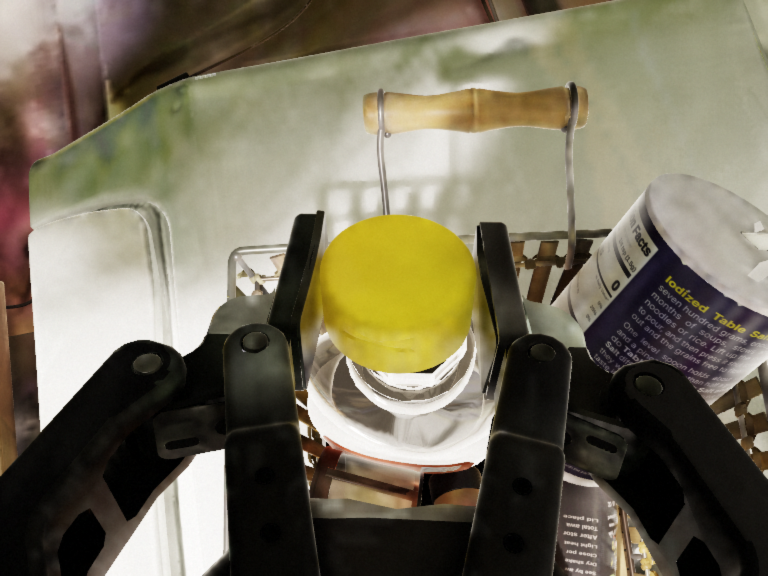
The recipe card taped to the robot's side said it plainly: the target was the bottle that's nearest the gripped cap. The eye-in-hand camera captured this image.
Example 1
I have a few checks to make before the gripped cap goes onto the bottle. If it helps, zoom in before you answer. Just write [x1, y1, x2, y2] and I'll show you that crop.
[250, 200, 530, 480]
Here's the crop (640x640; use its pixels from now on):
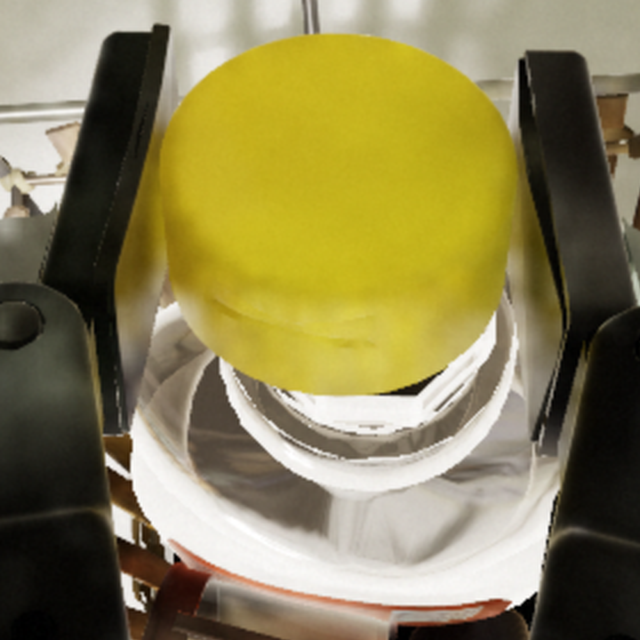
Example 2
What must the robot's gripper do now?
Tilt the gripped cap's top 25 deg down in the image, pivoting on its lower end. Shift the gripped cap 4.0 mm right. Then push it straight on.
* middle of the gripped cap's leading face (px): (336, 258)
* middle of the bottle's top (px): (371, 284)
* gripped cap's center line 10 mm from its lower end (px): (337, 193)
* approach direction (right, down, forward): [0.01, 0.28, 0.96]
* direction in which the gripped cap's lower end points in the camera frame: [0.00, 0.66, 0.76]
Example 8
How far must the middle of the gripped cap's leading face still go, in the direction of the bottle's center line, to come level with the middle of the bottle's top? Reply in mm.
Can't tell exactly from nearly end-on: roughly 0 to 17 mm. A side view would settle it.
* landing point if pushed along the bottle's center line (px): (335, 283)
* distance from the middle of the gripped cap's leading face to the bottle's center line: 4.0 mm
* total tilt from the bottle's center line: 25 deg
